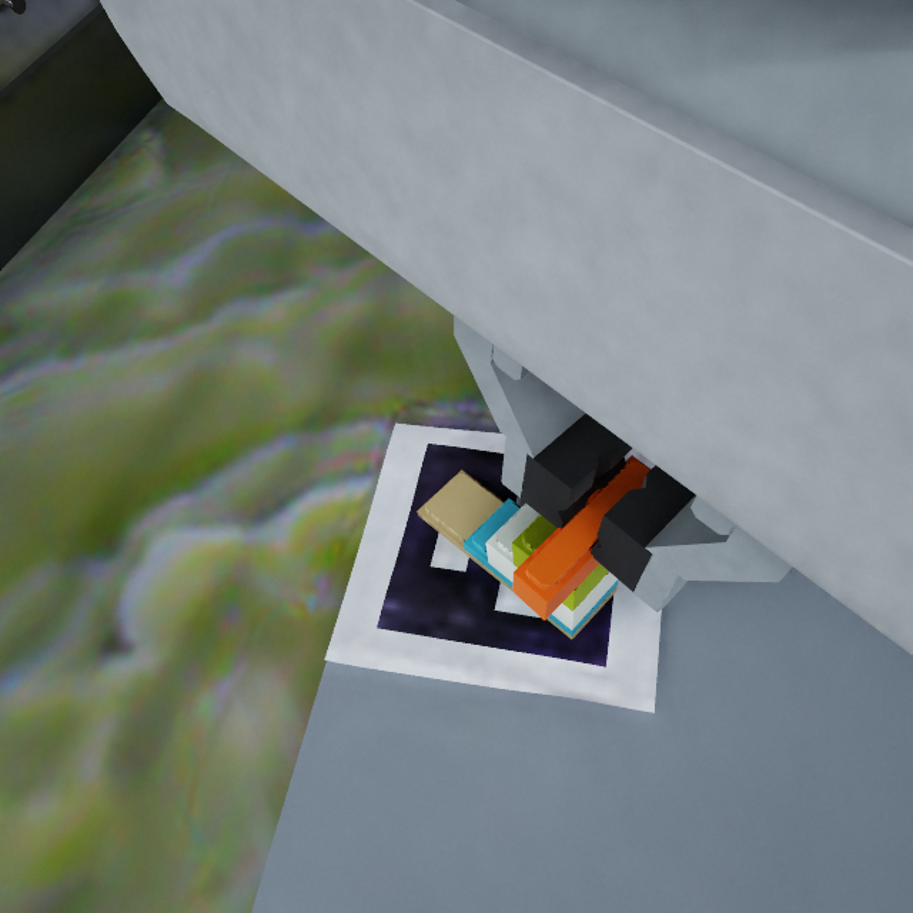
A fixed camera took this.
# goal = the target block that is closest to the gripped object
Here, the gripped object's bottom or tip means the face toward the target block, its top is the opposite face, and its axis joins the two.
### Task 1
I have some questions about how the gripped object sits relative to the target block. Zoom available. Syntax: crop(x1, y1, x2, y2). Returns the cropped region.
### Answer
crop(460, 450, 720, 710)
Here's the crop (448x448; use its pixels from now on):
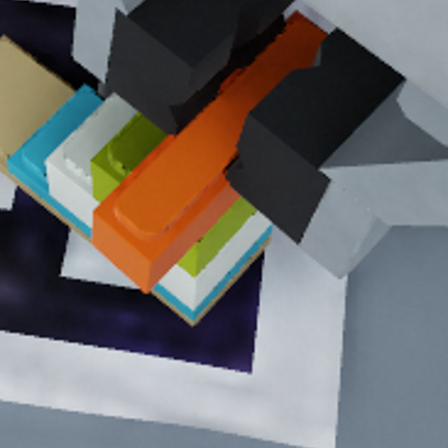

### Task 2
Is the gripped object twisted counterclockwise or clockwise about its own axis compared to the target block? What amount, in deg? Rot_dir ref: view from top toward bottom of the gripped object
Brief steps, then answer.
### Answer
Across its bottom, its midline runs from [191, 144] to [246, 191]
Matched to the target block, that would run from [190, 145] to [247, 190]
So it's rolled about 2° clockwise
Answer: clockwise, 2°

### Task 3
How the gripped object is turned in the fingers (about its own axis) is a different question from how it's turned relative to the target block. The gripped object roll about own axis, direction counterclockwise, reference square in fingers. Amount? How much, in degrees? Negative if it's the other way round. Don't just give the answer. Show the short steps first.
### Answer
Across its bottom, its midline runs from [191, 144] to [246, 191]
Square in the fingers, that would run from [190, 144] to [246, 191]
So it's rolled about 0°
Answer: 0

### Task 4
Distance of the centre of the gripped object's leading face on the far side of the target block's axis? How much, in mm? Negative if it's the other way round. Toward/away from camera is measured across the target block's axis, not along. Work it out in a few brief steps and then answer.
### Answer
Bottom at [218, 167], target block at [187, 146]
Gap along the axis ≈ 4.5 mm
Pushed straight on, it lands at [216, 186]
Its miss has a component of 37.3 px toward the camera
Scale that way ≈ 7.96 px/mm
Offset = 37.3 / 7.96 = 4.7 mm
Answer: -4.7

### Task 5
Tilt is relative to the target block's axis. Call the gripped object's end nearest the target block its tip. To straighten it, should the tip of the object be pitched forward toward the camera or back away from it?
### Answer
The tip should be pitched forward toward the camera.

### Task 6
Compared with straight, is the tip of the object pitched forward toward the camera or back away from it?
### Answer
The tip is pitched back away from the camera.

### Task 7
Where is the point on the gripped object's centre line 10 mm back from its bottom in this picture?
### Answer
[227, 128]

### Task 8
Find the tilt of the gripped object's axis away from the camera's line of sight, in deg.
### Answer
24°

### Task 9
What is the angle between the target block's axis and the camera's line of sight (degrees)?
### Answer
29°
